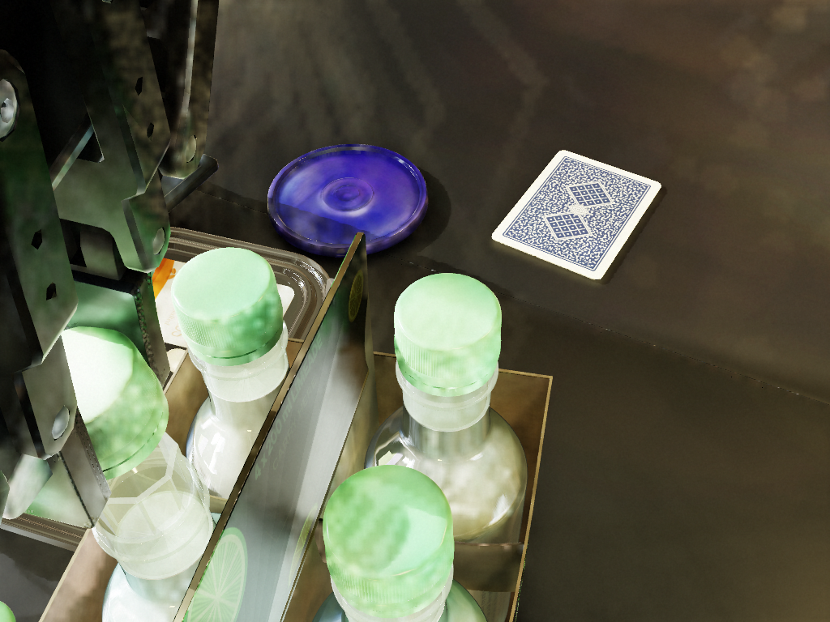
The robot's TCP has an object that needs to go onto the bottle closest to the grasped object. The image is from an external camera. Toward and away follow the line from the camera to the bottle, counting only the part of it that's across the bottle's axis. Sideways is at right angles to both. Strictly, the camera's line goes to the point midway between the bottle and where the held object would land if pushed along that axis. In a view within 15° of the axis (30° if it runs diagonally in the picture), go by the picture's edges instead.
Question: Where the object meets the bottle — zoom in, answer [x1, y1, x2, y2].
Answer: [20, 290, 220, 490]
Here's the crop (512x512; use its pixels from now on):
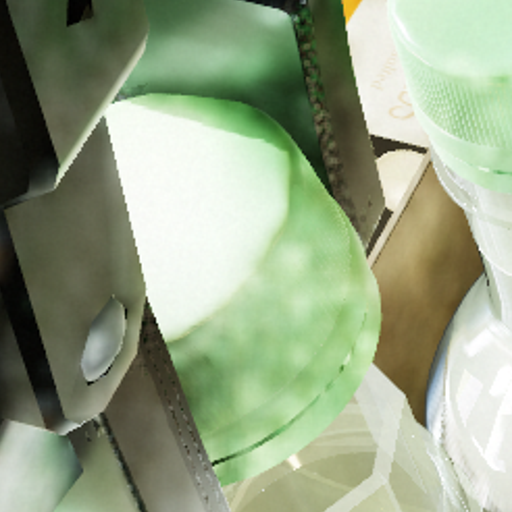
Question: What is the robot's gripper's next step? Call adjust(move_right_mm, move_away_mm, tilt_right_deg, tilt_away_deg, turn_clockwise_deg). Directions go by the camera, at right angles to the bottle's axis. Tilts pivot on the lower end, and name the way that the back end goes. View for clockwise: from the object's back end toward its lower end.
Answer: adjust(0.5, -2.5, 6, -1, 0)
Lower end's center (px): [224, 349]
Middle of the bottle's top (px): [277, 440]
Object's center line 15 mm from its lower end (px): [143, 242]
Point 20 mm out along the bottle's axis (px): [205, 296]
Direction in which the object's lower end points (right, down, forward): [0.12, 0.63, 0.77]
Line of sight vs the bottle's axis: 37°
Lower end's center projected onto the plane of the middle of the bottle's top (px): [260, 422]
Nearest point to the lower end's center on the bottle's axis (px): [241, 368]
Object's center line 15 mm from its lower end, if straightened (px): [165, 233]
